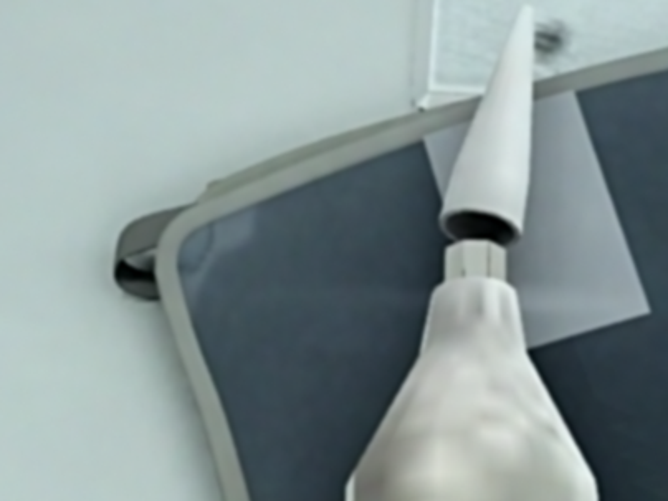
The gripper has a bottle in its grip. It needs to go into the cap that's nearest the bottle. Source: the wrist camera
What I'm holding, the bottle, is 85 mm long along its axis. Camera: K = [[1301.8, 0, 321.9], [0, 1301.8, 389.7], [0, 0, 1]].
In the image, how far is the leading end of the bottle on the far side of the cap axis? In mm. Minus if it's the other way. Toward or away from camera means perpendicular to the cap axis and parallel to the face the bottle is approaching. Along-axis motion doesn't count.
+0.7
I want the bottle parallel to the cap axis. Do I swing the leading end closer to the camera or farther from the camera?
closer
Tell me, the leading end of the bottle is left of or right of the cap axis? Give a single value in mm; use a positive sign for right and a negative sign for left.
+0.2
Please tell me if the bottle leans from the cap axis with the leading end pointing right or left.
left
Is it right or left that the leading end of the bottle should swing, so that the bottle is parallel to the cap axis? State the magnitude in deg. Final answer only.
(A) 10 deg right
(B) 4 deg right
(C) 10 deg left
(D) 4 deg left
A
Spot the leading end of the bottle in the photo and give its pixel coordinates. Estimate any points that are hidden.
[475, 254]
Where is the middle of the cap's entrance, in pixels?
[479, 229]
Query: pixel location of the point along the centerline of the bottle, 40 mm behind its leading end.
[471, 453]
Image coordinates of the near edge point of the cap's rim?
[483, 212]
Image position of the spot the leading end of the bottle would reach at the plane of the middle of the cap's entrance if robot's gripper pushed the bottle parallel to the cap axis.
[479, 231]
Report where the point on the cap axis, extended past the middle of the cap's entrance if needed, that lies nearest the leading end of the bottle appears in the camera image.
[474, 252]
